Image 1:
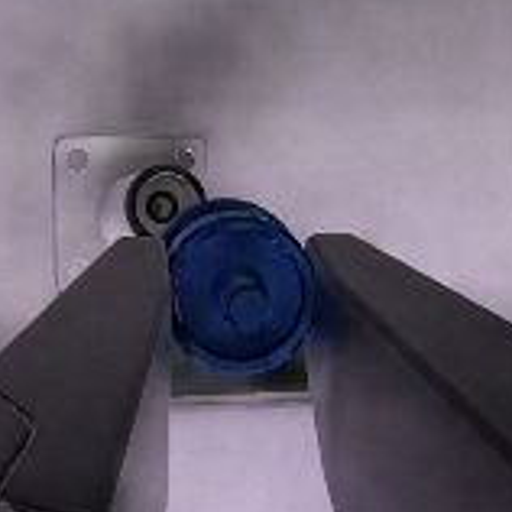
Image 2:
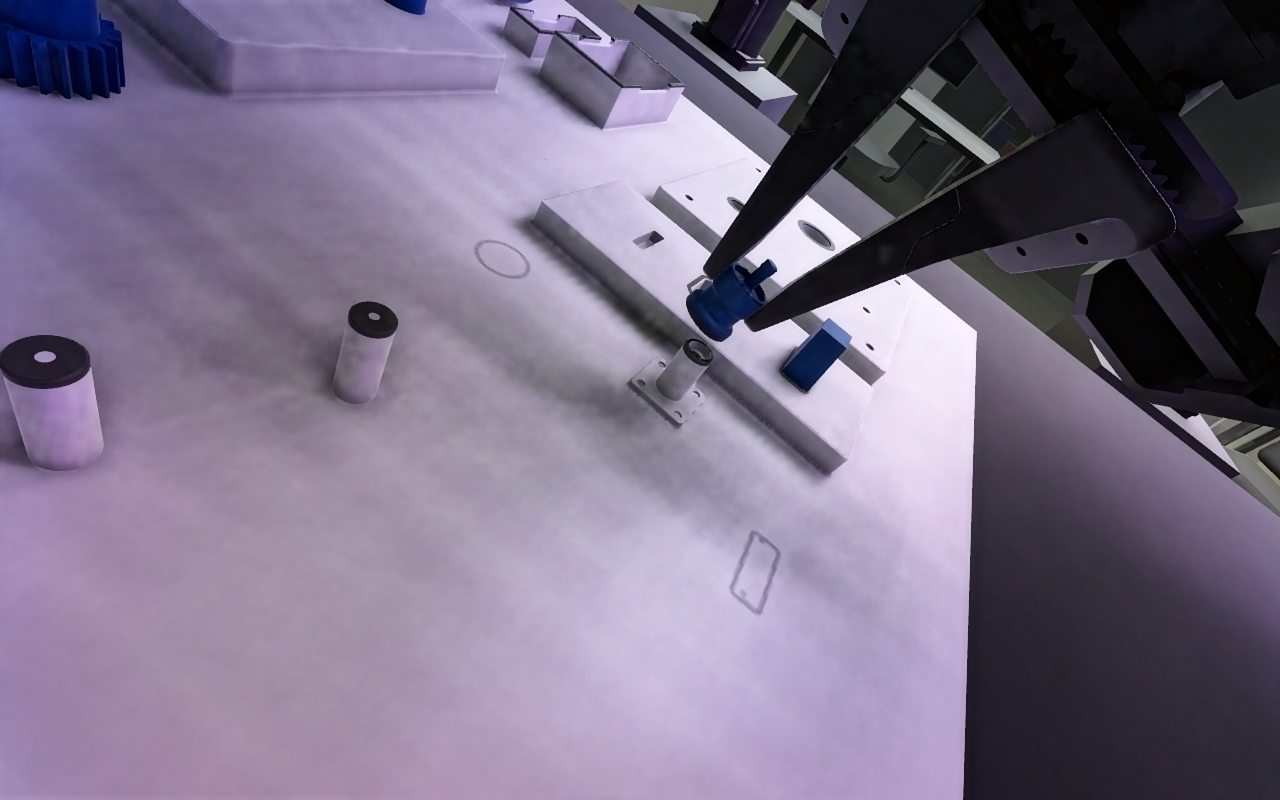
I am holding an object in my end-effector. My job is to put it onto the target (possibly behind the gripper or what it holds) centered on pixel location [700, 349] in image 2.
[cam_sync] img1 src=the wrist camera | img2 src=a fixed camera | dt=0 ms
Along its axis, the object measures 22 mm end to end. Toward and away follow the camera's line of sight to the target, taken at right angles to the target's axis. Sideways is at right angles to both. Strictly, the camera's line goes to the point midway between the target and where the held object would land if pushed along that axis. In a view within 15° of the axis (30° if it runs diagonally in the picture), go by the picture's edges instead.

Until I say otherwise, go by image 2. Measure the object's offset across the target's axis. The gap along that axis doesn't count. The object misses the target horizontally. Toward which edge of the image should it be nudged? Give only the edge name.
right
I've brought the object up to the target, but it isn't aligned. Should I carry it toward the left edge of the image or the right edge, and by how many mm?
The right edge, 3.8 mm
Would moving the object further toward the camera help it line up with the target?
Yes
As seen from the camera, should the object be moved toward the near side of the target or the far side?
near
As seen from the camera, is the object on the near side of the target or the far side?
far
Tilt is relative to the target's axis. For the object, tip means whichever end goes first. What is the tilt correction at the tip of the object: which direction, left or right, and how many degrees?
Right, 13.2°
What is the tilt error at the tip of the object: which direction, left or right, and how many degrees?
Left, 13.2°
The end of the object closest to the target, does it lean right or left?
It leans left.
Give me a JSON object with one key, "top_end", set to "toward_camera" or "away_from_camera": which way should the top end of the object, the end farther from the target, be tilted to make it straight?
{"top_end": "toward_camera"}
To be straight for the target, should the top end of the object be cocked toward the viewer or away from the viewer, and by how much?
Toward the viewer, 6.8°
